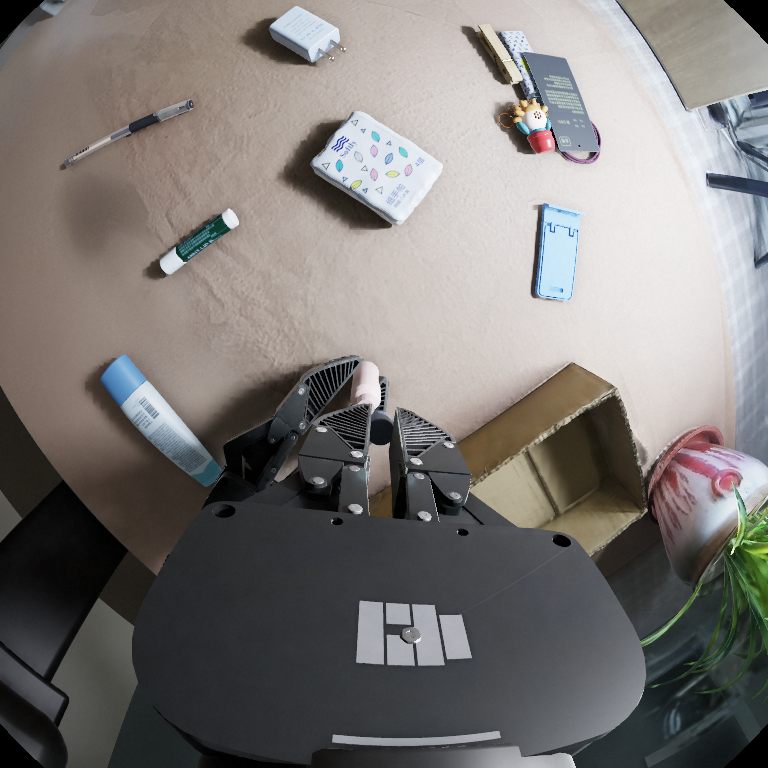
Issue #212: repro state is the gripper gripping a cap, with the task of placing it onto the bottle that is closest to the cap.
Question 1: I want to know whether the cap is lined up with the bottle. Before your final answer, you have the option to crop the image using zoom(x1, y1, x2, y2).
zoom(340, 360, 440, 460)
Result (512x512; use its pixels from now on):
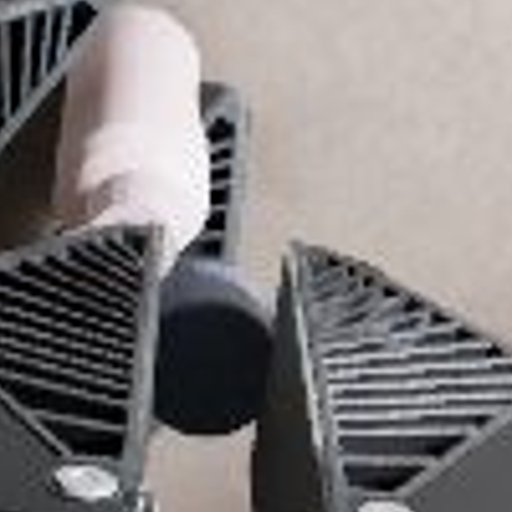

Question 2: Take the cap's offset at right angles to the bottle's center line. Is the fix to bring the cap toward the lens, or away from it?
Away from the lens, 2 mm.

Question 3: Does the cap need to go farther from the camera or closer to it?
Farther from the camera, by 2 mm.

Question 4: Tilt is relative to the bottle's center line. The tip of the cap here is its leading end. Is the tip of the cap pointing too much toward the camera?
No

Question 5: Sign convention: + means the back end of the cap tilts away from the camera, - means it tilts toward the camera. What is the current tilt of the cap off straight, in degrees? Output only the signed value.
-7

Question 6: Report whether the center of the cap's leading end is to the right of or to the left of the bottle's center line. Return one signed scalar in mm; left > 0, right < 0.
-9

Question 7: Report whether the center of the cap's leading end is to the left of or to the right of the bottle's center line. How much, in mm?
9 mm right

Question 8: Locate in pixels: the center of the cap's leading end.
[205, 325]

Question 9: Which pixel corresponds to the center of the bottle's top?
[130, 247]

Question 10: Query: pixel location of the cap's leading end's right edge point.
[274, 324]

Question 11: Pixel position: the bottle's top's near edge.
[129, 203]

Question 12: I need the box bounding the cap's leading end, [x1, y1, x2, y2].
[137, 260, 273, 389]

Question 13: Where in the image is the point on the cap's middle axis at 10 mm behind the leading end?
[206, 356]

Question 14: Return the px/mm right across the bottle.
8.1

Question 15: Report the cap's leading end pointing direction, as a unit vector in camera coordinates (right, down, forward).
[-0.02, -0.22, 0.98]

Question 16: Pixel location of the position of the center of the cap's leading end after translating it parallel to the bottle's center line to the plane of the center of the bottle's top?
[199, 231]

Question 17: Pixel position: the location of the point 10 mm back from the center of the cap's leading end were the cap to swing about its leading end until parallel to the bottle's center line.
[208, 368]
